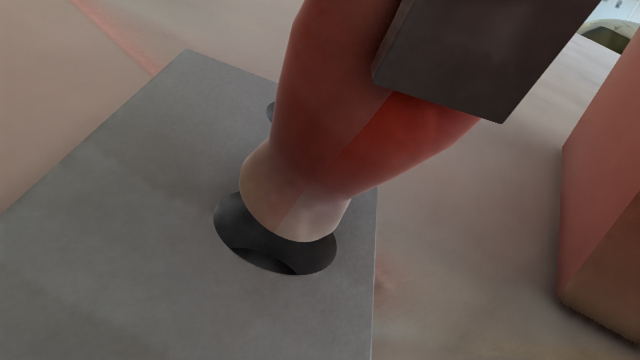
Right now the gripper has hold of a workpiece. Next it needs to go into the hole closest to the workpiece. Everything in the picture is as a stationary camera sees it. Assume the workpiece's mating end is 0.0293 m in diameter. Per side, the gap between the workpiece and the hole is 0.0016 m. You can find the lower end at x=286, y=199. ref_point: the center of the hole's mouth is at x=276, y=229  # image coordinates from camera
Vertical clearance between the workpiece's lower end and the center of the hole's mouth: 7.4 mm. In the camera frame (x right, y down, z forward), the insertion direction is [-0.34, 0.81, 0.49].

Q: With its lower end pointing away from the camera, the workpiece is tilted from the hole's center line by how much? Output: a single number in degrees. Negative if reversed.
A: 8
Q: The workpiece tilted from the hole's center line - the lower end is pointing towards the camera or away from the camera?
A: Away
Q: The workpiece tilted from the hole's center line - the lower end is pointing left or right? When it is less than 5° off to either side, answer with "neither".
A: Left
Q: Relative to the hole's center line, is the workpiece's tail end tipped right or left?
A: Right
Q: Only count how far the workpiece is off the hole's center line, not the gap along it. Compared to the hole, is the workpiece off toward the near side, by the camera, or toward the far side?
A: Toward the far side, 3.1 mm.
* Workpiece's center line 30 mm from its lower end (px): x=351, y=113
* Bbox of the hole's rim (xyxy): [213, 190, 336, 275]
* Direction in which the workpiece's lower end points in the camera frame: [-0.50, 0.64, 0.58]
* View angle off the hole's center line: 55°
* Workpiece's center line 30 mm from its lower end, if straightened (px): x=328, y=93
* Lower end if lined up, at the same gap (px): x=285, y=206
